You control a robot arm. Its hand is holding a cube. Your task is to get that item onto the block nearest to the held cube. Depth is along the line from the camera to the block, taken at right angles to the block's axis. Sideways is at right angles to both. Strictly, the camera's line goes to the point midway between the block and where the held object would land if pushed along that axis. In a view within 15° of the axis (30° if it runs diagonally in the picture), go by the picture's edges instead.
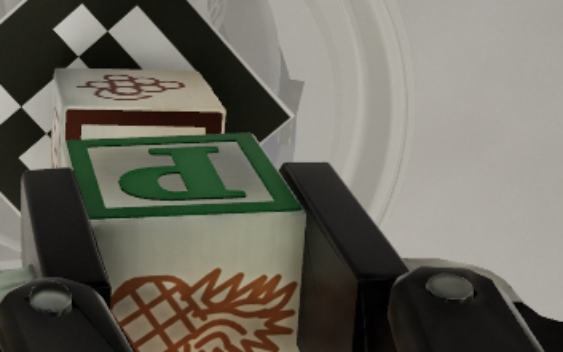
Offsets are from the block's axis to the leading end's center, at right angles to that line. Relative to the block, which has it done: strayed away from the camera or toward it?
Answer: toward
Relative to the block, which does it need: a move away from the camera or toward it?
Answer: away
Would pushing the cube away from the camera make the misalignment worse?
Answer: No
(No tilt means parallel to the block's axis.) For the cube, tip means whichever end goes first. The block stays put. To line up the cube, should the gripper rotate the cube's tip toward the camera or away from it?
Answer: Rotate the tip 4° away from the camera.
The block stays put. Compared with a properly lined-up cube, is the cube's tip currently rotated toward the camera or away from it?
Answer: The tip is rotated 4° toward the camera.
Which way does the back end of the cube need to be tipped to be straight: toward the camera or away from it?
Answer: The back end needs to be tipped toward the camera.
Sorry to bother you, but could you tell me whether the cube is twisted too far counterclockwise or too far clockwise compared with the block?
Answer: Counterclockwise
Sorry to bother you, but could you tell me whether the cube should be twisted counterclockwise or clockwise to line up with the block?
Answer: Clockwise
